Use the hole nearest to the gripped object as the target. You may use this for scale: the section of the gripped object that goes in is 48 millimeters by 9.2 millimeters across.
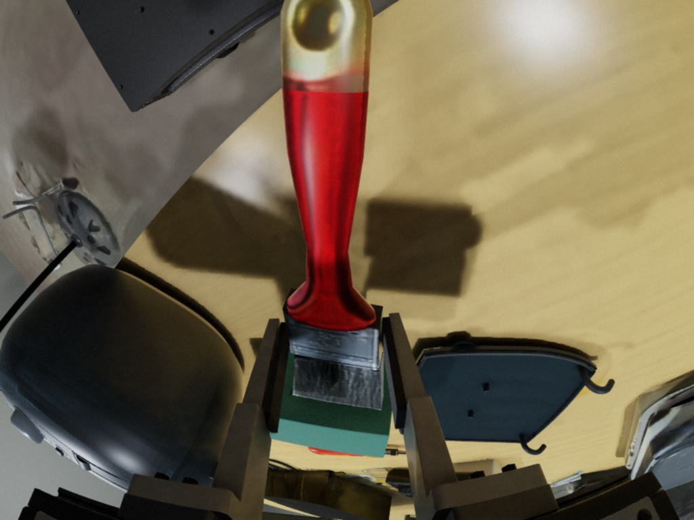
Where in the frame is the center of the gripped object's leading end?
[337, 396]
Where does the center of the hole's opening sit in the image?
[332, 393]
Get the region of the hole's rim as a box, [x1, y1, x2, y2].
[289, 378, 376, 407]
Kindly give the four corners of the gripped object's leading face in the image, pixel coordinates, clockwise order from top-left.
[296, 381], [383, 395], [381, 410], [292, 395]
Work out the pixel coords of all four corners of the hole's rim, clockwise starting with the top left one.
[294, 378], [376, 390], [374, 407], [289, 394]
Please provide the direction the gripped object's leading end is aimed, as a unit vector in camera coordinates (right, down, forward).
[0.02, 0.76, 0.65]
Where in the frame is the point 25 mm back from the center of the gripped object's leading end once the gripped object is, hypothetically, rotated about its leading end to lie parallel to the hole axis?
[335, 372]
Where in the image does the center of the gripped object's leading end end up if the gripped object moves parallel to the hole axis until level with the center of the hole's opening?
[338, 410]
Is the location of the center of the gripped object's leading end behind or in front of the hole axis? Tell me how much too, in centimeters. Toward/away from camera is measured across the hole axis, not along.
In front, 1.15 cm
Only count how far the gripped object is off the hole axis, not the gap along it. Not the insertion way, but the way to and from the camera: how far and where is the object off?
11.5 mm too close to the camera
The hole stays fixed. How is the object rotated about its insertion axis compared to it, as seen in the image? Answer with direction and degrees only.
clockwise 1.5 degrees
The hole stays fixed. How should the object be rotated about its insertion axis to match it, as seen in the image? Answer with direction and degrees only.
counterclockwise 1.5 degrees
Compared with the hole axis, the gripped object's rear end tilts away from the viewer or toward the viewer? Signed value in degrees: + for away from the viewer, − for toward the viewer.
-0.5
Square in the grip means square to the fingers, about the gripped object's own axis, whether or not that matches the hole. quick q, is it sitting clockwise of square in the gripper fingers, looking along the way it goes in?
yes
